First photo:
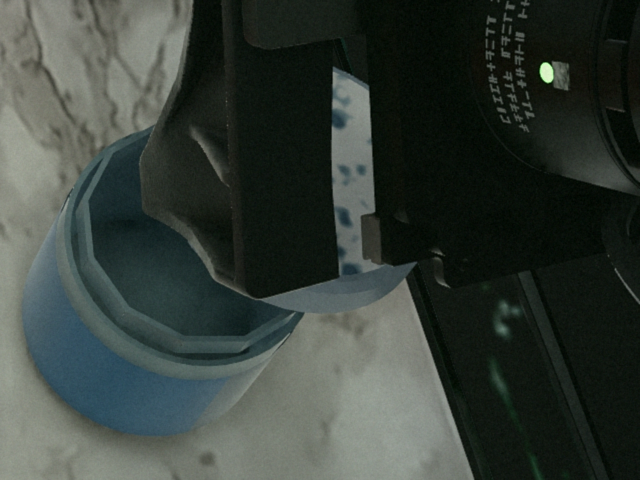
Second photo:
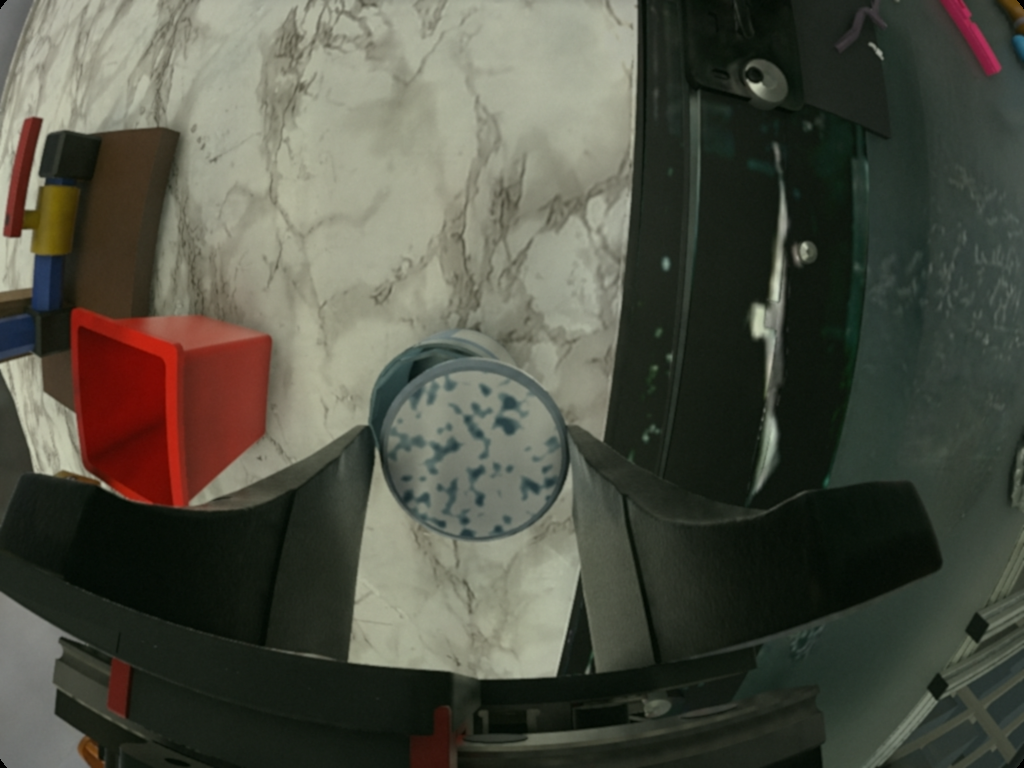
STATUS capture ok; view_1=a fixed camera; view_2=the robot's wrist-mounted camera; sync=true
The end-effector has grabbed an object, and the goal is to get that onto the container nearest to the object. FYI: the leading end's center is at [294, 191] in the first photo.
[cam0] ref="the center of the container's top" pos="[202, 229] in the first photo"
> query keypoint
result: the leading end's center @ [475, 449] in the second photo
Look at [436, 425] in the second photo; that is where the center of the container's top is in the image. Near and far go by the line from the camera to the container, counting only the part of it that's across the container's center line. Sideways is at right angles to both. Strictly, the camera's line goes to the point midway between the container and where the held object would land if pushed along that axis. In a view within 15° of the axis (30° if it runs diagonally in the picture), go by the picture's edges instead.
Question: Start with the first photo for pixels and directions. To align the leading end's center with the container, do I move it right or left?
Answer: left
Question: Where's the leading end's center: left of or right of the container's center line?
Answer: right
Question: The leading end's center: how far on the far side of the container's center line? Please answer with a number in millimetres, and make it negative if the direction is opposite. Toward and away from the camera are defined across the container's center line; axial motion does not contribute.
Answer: 12.5
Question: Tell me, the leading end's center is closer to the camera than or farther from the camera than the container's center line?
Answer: farther
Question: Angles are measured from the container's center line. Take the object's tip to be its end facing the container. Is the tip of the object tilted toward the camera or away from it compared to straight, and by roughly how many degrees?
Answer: Toward the camera, 8°
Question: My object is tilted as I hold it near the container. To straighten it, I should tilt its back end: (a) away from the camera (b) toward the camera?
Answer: b
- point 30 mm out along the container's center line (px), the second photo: [416, 454]
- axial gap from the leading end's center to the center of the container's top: 17.2 mm
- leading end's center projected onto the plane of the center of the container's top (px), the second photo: [481, 432]
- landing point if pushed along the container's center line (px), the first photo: [272, 222]
